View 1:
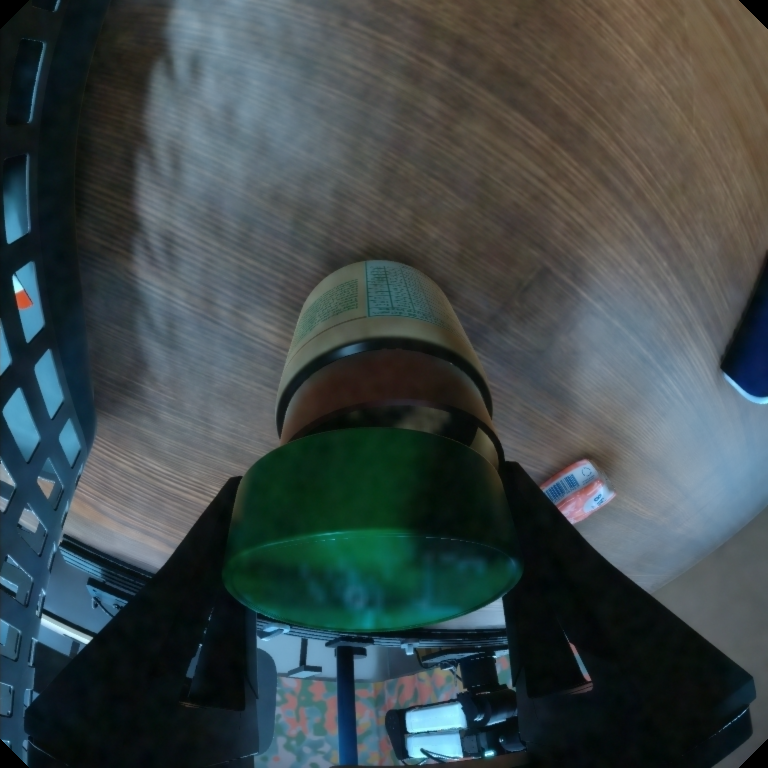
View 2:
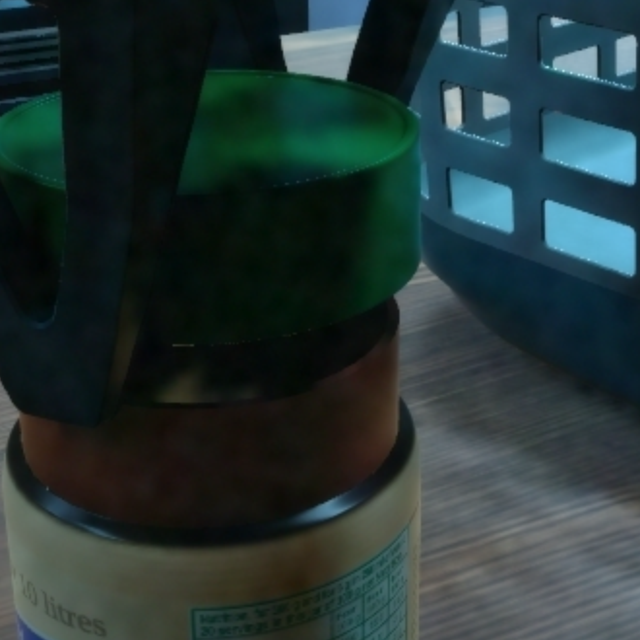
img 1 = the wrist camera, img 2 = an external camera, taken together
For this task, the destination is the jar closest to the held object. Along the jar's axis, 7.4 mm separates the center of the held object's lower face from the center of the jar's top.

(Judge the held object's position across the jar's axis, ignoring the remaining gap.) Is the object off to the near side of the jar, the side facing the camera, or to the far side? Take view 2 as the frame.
far
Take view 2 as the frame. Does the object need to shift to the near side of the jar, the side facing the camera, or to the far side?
near
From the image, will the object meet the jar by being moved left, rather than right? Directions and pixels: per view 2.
Yes
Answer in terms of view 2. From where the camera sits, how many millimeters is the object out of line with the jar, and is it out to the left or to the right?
0.7 mm, to the right
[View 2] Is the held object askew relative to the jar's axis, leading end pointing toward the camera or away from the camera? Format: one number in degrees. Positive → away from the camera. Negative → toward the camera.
-0.7
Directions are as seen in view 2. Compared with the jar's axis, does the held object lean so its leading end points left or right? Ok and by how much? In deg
right, 0.1 deg
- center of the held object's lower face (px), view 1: (370, 520)
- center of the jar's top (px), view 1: (391, 488)
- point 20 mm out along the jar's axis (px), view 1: (398, 559)
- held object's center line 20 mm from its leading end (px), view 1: (374, 596)
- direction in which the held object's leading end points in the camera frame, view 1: [-0.06, -0.61, 0.79]
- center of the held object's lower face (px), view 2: (210, 252)
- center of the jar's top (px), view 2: (208, 313)
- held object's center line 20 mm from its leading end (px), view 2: (204, 129)
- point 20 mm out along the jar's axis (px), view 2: (202, 191)
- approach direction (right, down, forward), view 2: [0.00, 0.93, 0.37]
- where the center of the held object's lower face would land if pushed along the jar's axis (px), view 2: (212, 295)
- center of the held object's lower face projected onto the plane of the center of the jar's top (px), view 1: (369, 496)
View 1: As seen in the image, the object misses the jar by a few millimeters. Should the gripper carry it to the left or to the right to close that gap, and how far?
To the right, 5.7 mm
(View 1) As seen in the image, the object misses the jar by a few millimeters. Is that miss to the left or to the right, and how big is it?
To the left, 5.7 mm
